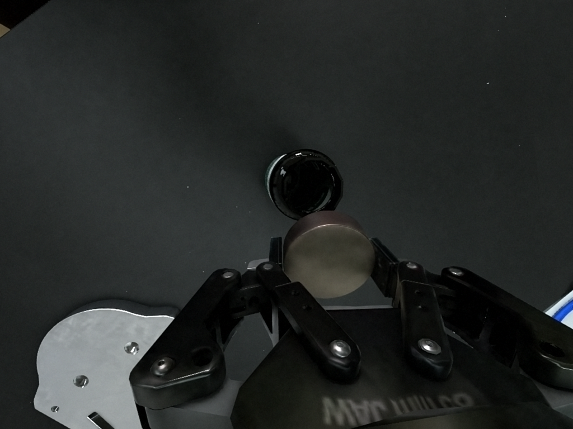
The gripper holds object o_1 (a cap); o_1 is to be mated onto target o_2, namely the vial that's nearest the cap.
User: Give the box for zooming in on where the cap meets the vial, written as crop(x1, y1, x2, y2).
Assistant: crop(180, 120, 420, 360)
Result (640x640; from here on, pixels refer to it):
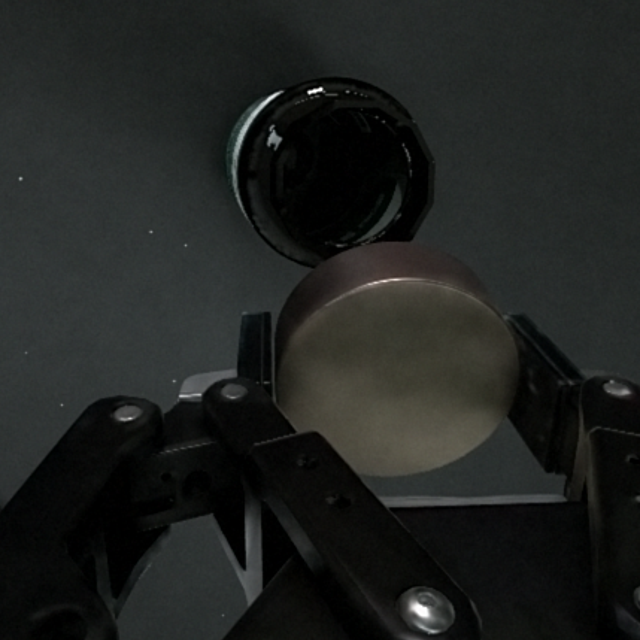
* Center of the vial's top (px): [357, 183]
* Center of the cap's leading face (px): [385, 340]
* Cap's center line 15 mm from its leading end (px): [395, 378]
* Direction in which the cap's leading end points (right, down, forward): [-0.02, -0.46, 0.89]
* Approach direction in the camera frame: [-0.15, -0.19, 0.97]
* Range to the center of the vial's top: 19.2 cm
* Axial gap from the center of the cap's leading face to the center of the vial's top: 36 mm
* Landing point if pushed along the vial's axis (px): [349, 301]
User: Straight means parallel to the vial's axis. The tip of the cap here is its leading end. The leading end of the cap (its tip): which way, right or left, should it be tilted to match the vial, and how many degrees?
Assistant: Left, 7°
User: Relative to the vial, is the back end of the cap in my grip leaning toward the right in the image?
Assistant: No
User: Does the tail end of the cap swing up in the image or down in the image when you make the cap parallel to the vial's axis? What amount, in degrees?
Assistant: Up, 16 deg
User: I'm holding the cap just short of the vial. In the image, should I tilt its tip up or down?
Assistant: Down
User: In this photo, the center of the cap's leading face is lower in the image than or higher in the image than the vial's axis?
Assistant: Lower
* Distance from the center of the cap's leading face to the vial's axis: 35 mm
